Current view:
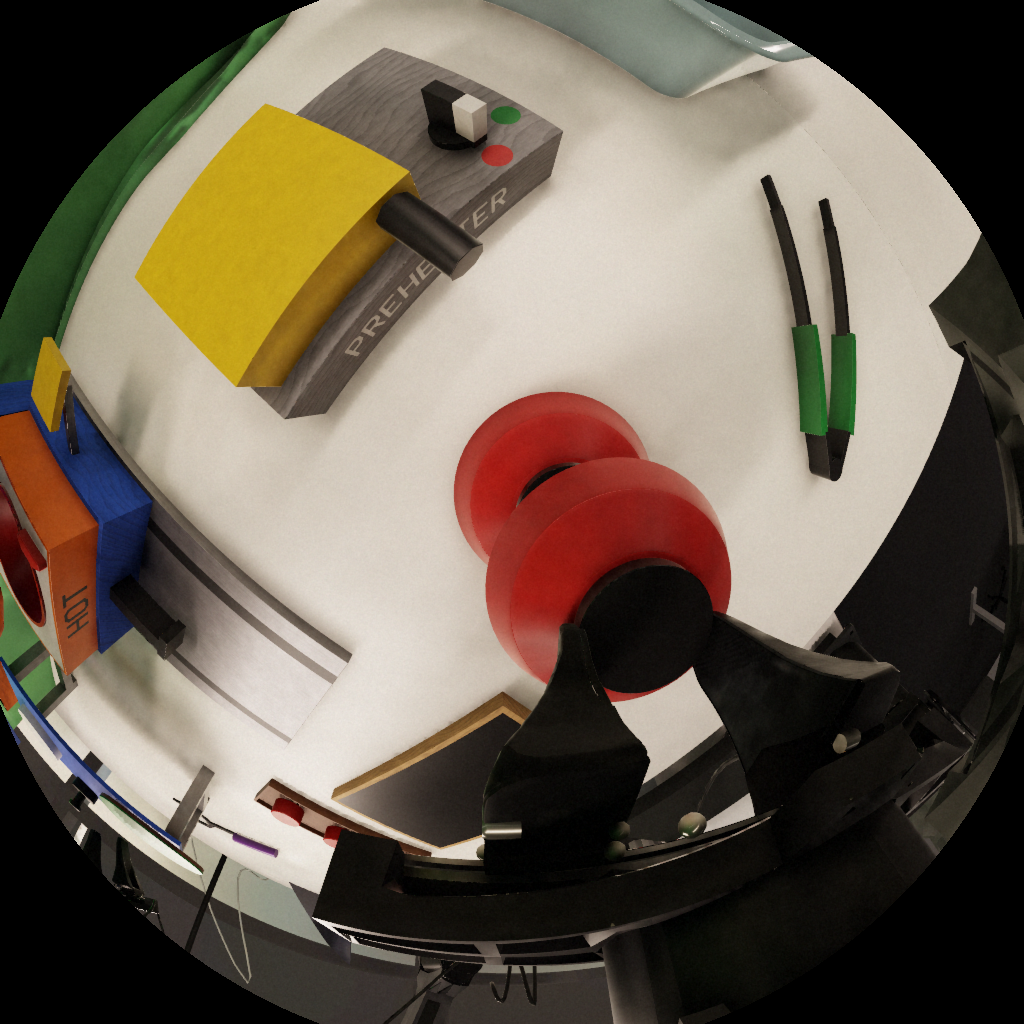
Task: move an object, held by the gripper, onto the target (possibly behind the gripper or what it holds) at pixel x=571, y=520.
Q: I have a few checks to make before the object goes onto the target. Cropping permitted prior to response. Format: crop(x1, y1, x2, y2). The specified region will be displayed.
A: crop(360, 340, 790, 770)
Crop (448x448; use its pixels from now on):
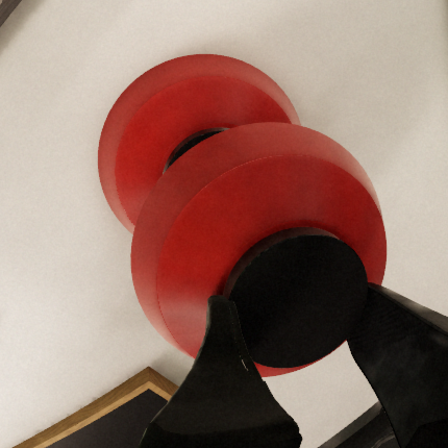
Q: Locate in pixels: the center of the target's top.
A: [220, 188]
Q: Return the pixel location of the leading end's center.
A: [267, 259]
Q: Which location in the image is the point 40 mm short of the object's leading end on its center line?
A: [301, 307]
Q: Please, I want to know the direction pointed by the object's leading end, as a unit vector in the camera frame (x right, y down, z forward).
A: [-0.01, -0.17, 0.99]
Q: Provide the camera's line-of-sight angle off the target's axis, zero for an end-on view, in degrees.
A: 22°
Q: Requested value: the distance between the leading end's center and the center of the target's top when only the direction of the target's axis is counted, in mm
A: 16 mm
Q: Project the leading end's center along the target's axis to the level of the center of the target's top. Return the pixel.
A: [256, 241]
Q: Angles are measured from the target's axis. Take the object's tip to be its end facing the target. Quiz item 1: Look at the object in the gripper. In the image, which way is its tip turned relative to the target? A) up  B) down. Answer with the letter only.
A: B
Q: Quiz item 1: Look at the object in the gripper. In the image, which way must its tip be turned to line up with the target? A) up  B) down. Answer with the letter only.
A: A
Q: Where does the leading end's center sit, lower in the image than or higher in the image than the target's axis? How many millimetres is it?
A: Lower, 24 mm
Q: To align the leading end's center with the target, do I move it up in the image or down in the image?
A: Up
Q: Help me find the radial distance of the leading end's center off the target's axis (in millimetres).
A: 30 mm
